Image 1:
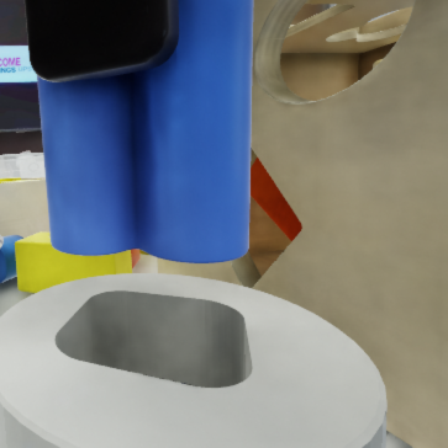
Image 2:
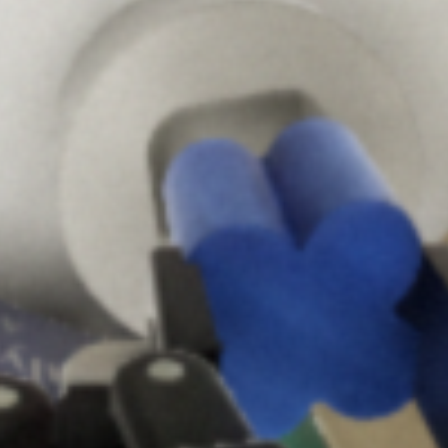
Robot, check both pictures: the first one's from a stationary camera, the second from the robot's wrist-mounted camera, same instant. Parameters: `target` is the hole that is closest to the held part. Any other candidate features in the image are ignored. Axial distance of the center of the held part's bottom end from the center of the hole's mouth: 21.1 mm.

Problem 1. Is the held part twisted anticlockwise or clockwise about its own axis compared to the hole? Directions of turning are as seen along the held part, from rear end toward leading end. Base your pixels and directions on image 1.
anticlockwise
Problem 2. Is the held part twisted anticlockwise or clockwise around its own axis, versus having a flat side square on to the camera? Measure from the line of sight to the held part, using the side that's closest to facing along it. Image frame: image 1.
clockwise
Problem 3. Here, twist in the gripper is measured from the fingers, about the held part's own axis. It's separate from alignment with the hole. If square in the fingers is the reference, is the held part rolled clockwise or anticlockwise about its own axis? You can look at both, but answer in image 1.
anticlockwise
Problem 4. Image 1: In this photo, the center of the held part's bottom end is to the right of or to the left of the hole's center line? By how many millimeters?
0 mm
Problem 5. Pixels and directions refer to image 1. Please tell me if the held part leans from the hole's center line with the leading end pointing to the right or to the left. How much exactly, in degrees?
0°
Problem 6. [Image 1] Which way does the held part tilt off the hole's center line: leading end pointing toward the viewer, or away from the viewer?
away
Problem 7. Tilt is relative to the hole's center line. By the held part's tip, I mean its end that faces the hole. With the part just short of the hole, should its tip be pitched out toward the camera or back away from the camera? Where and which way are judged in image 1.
Out toward the camera
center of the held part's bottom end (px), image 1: (146, 231)
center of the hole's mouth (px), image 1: (151, 325)
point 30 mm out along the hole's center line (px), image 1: (145, 191)
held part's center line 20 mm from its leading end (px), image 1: (143, 138)
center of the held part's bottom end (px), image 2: (271, 224)
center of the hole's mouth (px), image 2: (245, 188)
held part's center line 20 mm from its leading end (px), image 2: (289, 270)
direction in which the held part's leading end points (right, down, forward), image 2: [0.04, -0.37, 0.93]
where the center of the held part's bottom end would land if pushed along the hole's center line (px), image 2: (248, 187)
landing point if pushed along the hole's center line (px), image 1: (150, 324)
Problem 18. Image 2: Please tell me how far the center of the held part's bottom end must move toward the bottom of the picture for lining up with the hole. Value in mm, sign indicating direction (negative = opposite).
0
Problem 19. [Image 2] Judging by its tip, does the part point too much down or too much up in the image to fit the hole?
up
